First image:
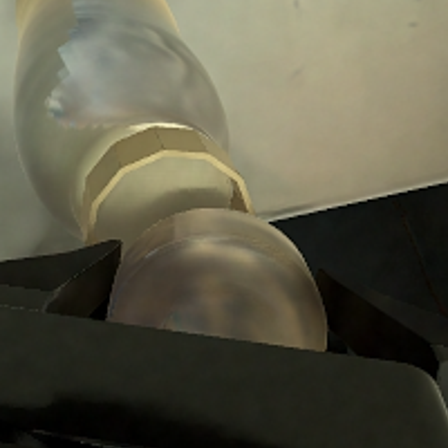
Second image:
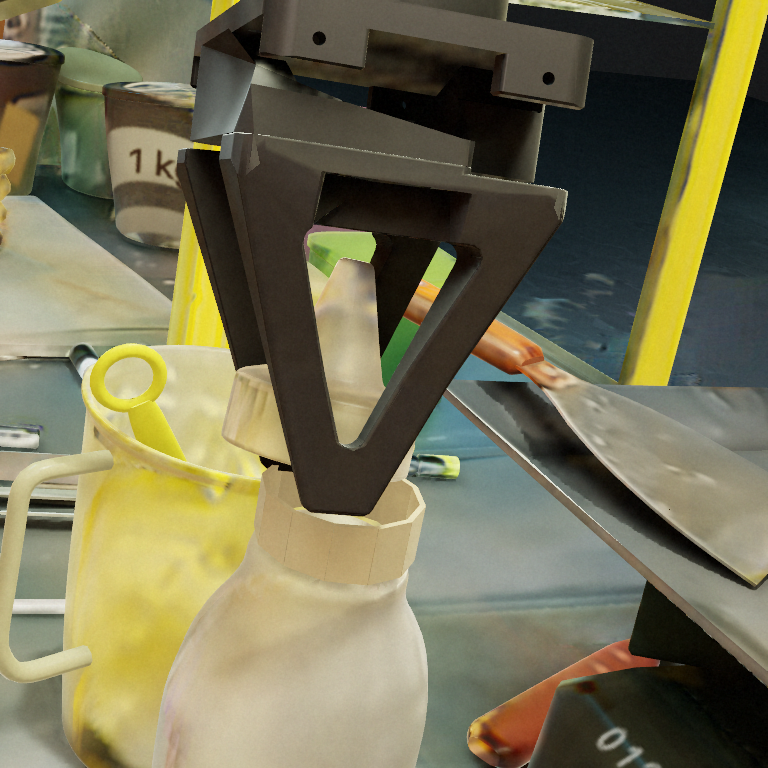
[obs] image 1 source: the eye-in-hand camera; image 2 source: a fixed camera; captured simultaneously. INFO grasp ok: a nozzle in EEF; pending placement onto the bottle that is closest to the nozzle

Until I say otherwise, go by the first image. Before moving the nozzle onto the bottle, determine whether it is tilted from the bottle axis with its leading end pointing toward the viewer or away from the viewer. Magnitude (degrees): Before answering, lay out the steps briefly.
Leading end at (213, 298)
10 mm back along its center line: (212, 321)
If it were straight, that would be at (224, 326)
The difference has a component of 8.1 px toward the viewer
At about 4.05 px/mm, that's 8.1 / 4.05 = 2.0 mm
Its rear end leans asin(2.0 / 10) = 12° that way, so its leading end points away from the viewer
Answer: Away, 12°
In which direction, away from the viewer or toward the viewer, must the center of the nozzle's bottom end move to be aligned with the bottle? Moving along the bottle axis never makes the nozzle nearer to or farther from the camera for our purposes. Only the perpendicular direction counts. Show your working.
The first image: leading end at (213, 298), bottle at (172, 229)
The second image: leading end at (314, 460), bottle at (344, 489)
Let g be the gap along the axis, d the offset away from the first image's camera, and s the offset to the right in the first image
s ≈ 2.7 mm
In the first image it looks 16.9 mm out along the axis: 0.51 g + 0.86 d - 0.01 s = 16.9
In the second image it looks 5.3 mm out along the axis: 0.91 g - 0.29 d - 0.31 s = 5.3
Solving: g = 10.9 mm, d = 13.2 mm
Answer: Toward
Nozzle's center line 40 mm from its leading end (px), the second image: (348, 285)
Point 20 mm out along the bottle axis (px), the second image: (358, 412)
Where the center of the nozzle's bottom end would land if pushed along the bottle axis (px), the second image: (306, 503)
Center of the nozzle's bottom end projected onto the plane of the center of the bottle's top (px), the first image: (201, 271)
